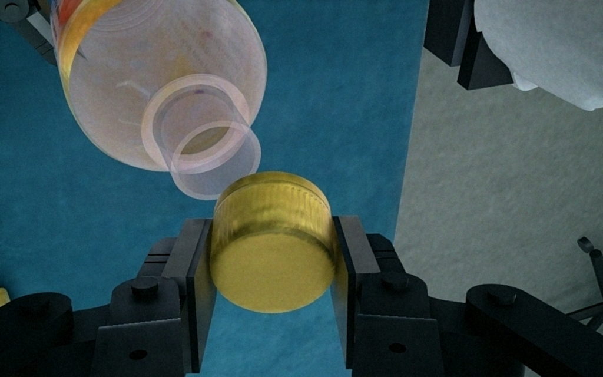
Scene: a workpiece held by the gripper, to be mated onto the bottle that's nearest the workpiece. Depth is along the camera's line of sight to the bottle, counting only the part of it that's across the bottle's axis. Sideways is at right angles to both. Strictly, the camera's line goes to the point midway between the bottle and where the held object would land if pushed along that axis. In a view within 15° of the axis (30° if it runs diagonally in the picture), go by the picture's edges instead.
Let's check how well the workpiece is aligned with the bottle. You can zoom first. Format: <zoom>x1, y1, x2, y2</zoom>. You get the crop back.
<zoom>170, 60, 410, 300</zoom>
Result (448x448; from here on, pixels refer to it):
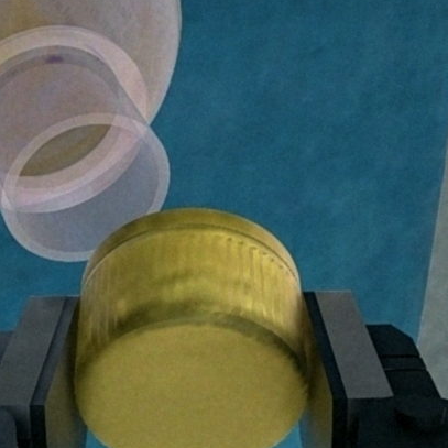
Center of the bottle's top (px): [88, 190]
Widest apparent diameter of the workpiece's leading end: 218 px
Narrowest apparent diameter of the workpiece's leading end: 164 px
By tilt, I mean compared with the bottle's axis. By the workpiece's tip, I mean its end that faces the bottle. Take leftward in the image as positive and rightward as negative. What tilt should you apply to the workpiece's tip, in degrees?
19.4°
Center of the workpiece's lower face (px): [191, 295]
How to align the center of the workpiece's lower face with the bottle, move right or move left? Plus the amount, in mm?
5.3 mm left
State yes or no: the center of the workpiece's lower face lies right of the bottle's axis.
Yes
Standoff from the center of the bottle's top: 18.2 mm
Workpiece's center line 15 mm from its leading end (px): [192, 371]
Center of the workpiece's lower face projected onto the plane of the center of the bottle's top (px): [148, 223]
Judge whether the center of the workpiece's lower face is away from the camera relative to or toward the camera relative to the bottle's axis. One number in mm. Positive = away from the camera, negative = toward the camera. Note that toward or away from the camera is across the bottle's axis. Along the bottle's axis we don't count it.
11.0
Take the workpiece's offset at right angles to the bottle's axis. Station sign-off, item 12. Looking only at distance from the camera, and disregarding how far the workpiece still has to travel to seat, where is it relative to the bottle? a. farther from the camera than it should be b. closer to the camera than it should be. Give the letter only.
a
